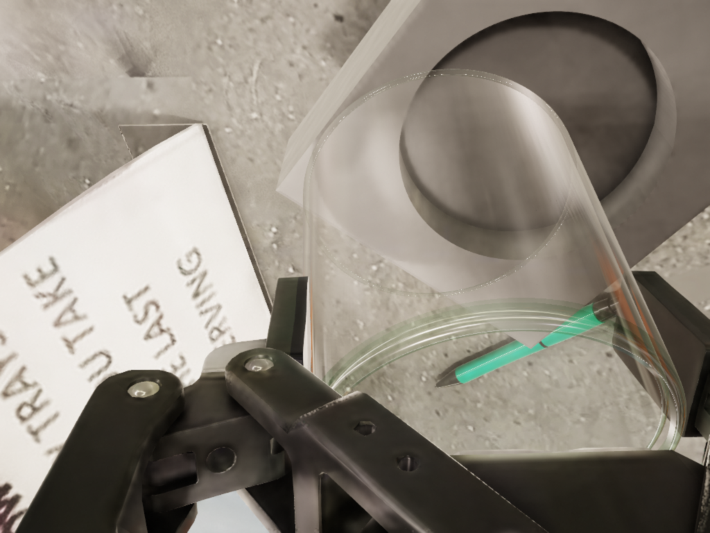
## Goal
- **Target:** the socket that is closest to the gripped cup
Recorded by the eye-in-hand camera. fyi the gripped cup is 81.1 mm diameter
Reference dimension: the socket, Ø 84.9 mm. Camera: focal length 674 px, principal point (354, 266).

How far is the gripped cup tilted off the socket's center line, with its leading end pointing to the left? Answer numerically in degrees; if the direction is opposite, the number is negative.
2
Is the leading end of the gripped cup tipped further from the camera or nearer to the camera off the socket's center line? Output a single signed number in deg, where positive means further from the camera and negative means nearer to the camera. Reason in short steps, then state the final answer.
Leading end at (438, 195)
50 mm back along its center line: (463, 312)
If it were straight, that would be at (452, 301)
The difference has a component of 13.6 px further from the camera
At about 3.18 px/mm, that's 13.6 / 3.18 = 4.3 mm
Its back end leans asin(4.3 / 50) = 5° that way, so its leading end points nearer to the camera
Answer: -5
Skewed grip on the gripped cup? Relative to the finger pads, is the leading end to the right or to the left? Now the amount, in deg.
Right, 1°
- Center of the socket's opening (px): (534, 150)
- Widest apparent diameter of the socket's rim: 286 px
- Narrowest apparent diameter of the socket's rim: 238 px
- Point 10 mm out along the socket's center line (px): (540, 165)
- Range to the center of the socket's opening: 22.2 cm
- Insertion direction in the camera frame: [0.03, -0.60, 0.80]
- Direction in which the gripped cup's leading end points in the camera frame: [-0.03, -0.65, 0.76]
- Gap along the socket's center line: 17.2 mm
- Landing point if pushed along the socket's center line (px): (435, 167)
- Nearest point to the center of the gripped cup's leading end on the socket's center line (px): (545, 177)
